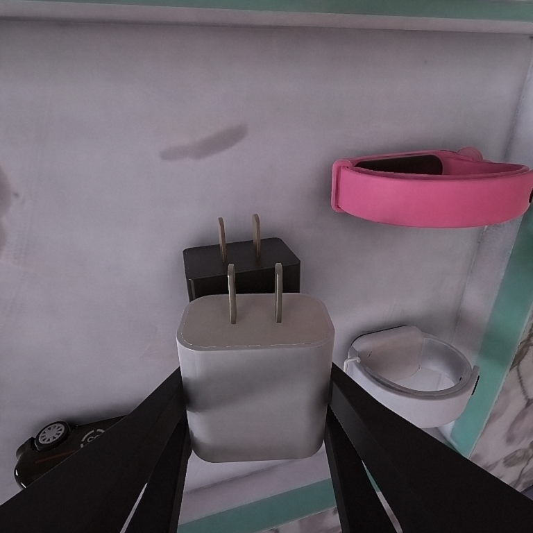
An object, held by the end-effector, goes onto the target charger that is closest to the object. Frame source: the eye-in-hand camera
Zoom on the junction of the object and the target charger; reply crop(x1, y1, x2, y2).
crop(130, 210, 350, 430)
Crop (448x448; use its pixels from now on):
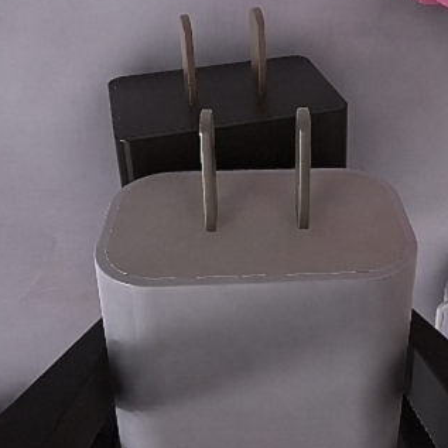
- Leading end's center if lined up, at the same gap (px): [255, 276]
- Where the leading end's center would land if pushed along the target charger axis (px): [247, 249]
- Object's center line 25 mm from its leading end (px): [260, 389]
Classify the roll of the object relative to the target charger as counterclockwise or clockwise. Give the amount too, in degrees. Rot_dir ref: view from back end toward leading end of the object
Clockwise, 0.9°
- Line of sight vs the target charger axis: 38.8°
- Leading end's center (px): [256, 275]
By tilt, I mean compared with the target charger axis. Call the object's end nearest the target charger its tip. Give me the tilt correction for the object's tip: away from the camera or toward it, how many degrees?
Toward the camera, 4.2°
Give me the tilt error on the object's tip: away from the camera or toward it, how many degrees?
Away from the camera, 4.2°
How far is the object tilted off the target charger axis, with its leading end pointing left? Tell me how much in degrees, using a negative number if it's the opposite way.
-11.6
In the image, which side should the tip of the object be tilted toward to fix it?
Left
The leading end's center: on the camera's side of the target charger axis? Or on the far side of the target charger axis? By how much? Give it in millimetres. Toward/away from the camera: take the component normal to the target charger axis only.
Camera's side, 0.1 mm
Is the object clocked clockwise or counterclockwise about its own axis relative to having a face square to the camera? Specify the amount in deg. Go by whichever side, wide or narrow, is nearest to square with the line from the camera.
Clockwise, 0.6°
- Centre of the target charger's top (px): [245, 250]
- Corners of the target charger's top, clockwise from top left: [120, 140], [350, 109], [342, 335], [151, 376]
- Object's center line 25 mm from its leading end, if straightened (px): [298, 386]
